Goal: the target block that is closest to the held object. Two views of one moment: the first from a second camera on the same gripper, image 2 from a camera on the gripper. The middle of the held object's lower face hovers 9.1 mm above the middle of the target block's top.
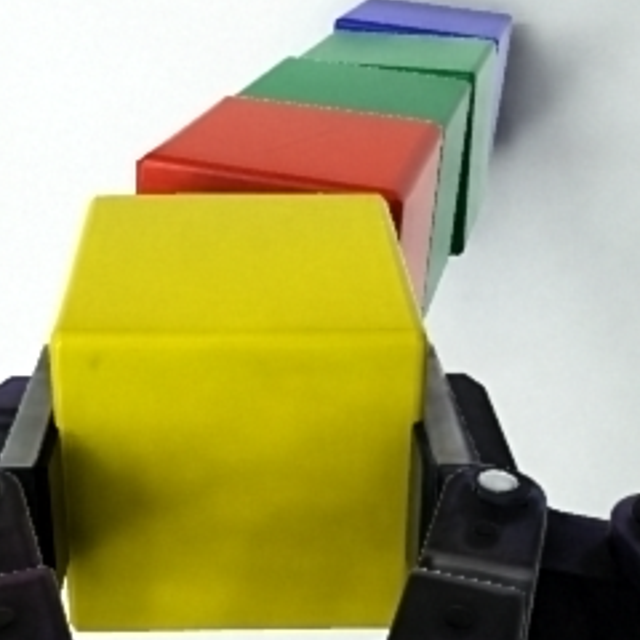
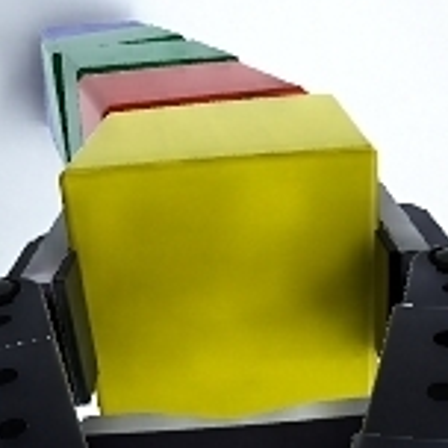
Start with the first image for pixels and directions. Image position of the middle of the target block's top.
[256, 303]

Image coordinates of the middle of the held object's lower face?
[238, 323]

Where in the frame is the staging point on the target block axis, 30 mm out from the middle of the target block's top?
[202, 375]

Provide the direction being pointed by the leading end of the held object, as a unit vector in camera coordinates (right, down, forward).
[-0.01, -0.37, 0.93]

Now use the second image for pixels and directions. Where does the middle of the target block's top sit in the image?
[214, 198]

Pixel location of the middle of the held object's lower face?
[229, 209]

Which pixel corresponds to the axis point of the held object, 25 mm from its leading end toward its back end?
[231, 252]

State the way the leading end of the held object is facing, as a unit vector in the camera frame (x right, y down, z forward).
[0.03, -0.38, 0.92]

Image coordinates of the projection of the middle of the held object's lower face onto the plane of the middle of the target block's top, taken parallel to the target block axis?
[217, 197]

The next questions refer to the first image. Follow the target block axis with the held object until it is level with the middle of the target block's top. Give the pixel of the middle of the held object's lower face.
[253, 303]

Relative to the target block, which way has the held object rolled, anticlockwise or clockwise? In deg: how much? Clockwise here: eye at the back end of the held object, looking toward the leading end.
3° anticlockwise

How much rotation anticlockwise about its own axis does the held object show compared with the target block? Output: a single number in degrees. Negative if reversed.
3

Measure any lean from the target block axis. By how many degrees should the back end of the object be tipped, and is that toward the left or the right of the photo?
17°, toward the left.

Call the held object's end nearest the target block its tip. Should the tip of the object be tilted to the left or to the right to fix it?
The tip should be tilted to the right.

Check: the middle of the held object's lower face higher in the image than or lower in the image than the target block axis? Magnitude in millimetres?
0 mm

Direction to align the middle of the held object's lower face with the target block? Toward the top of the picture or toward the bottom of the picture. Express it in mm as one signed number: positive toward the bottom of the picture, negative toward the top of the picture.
0

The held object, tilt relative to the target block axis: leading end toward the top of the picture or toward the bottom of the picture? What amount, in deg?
3° up

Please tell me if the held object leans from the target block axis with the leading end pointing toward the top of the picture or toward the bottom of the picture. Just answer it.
up
